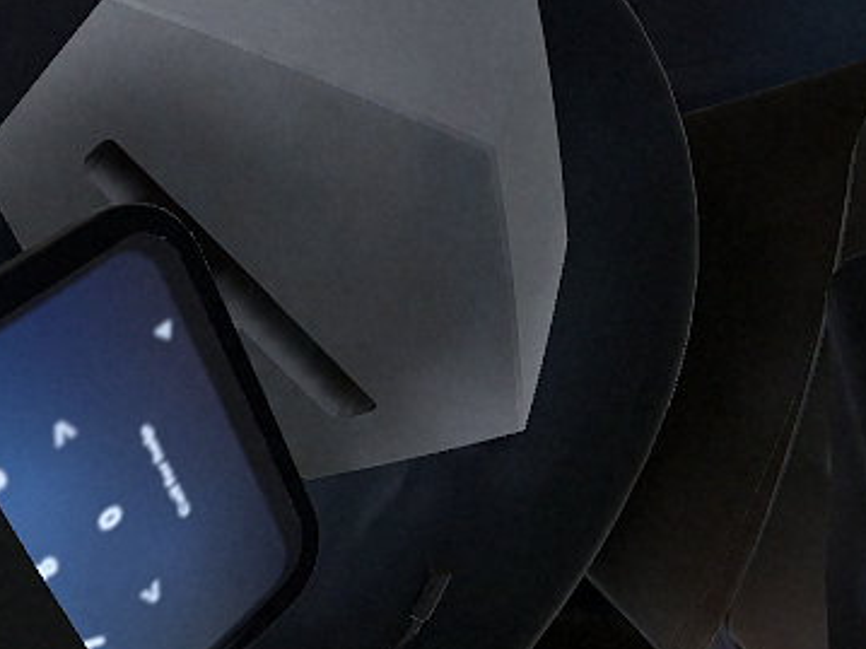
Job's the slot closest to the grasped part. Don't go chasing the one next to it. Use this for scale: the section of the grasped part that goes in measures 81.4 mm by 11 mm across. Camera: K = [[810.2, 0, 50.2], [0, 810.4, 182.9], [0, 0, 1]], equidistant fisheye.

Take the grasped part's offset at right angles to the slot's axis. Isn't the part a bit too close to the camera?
Yes
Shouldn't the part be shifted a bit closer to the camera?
No
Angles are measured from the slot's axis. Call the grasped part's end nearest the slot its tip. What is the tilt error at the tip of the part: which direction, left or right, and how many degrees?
Right, 15°
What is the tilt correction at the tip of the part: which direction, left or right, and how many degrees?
Left, 15°
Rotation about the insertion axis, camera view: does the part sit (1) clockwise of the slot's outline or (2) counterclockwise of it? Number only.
1
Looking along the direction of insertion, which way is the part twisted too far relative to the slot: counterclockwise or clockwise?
clockwise
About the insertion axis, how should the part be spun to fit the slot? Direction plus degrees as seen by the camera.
CCW 15°
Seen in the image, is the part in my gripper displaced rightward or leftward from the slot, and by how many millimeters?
Rightward, 11.9 mm
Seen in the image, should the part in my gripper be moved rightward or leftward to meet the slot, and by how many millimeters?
Leftward, 11.9 mm
